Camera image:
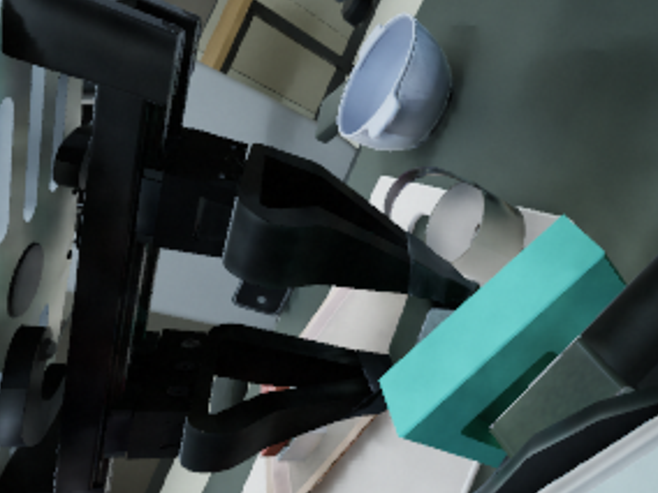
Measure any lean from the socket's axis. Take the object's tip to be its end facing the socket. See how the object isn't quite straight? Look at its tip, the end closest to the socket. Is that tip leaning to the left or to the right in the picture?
Left

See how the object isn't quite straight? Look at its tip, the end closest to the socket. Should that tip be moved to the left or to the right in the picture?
Right

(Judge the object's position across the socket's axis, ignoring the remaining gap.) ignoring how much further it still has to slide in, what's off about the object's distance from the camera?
it's too close

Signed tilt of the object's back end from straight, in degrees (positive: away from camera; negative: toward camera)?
+13°

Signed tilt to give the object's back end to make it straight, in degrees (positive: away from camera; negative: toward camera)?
-13°

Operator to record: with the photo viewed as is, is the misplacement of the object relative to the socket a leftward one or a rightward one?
Rightward
